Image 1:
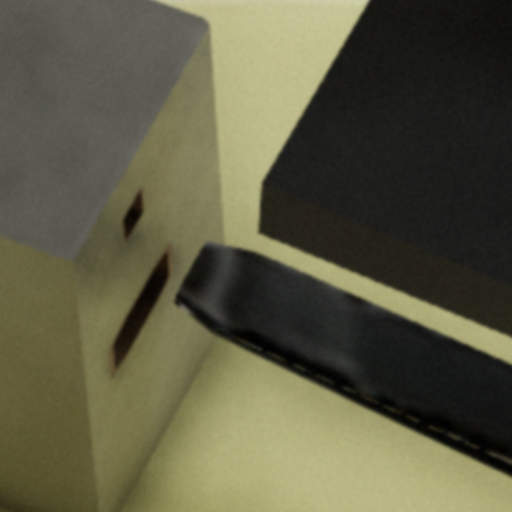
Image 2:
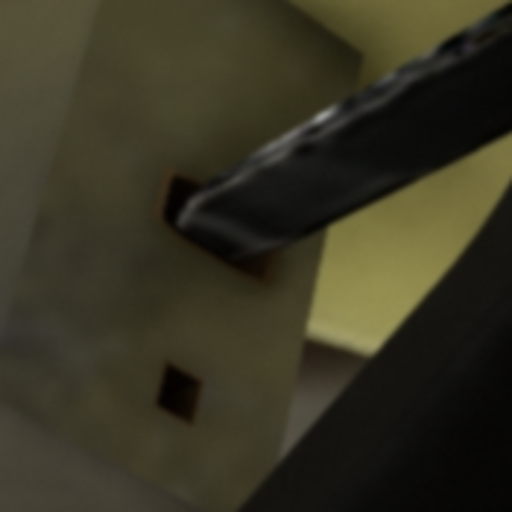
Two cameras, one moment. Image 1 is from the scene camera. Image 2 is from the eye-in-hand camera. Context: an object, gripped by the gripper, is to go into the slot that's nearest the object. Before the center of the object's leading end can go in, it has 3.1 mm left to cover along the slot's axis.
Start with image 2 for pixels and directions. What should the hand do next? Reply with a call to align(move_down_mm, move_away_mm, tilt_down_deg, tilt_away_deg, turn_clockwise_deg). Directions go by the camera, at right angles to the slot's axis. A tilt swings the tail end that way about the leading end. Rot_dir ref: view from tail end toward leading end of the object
align(-0.2, 4.5, 6, -6, 1)
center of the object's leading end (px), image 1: (190, 272)
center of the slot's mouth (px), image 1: (141, 310)
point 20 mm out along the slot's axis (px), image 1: (362, 392)
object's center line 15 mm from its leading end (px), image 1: (354, 347)
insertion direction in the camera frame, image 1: [-0.93, -0.34, 0.11]
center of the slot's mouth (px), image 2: (219, 227)
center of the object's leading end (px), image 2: (208, 235)
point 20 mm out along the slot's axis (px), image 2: (414, 151)
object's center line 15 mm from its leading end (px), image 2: (360, 152)
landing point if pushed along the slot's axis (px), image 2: (178, 246)
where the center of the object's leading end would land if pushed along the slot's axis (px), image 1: (155, 259)
